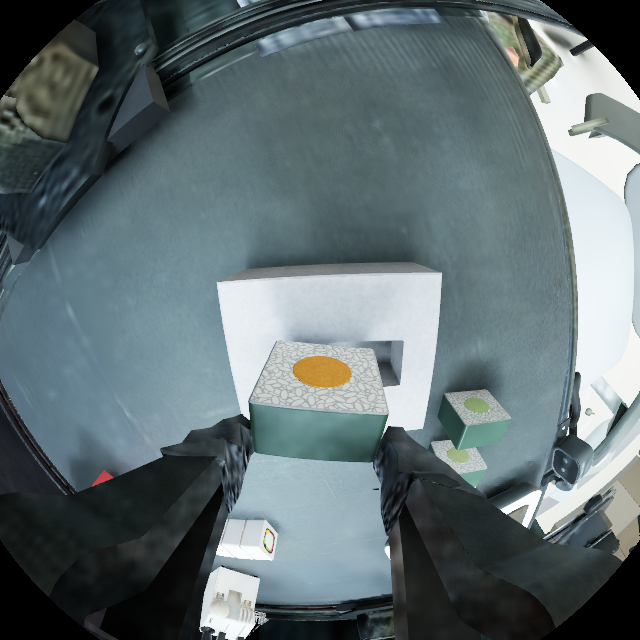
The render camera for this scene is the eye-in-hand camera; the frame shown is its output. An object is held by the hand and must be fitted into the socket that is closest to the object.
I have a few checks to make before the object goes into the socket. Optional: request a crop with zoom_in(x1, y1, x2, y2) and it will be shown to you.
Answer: zoom_in(220, 220, 480, 480)
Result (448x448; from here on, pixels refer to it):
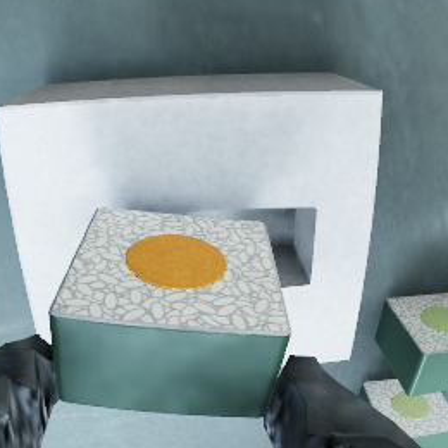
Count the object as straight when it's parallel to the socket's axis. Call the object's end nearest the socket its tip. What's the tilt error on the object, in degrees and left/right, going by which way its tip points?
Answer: 2° right
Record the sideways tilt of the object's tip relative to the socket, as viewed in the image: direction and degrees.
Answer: Right, 2°
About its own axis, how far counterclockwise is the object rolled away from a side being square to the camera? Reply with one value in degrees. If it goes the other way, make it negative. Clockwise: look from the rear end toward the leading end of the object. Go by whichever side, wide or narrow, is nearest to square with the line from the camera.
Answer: -1
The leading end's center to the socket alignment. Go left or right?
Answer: right
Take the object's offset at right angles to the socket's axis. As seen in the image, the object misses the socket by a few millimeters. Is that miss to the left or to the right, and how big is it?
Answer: To the left, 15 mm
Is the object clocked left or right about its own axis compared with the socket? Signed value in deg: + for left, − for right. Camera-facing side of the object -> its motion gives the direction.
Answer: -7
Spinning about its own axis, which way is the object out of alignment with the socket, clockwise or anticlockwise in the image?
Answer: It's out clockwise.
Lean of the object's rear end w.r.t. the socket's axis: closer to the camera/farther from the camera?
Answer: farther
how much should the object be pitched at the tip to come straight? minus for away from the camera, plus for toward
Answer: -4°
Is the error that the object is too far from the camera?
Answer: No
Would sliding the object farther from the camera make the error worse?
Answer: No
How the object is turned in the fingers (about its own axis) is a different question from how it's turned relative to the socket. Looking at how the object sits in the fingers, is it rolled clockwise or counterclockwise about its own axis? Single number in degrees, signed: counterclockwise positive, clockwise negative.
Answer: 2
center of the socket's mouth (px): (239, 252)
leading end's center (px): (177, 253)
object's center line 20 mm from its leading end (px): (172, 308)
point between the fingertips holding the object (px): (165, 365)
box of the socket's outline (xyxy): [159, 205, 317, 293]
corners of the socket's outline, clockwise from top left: (159, 212), (317, 205), (310, 286), (164, 293)
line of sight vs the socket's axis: 29°
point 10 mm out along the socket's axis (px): (243, 271)
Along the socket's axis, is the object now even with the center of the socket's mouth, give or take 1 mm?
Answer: no
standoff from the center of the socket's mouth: 11 mm
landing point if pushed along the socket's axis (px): (178, 232)
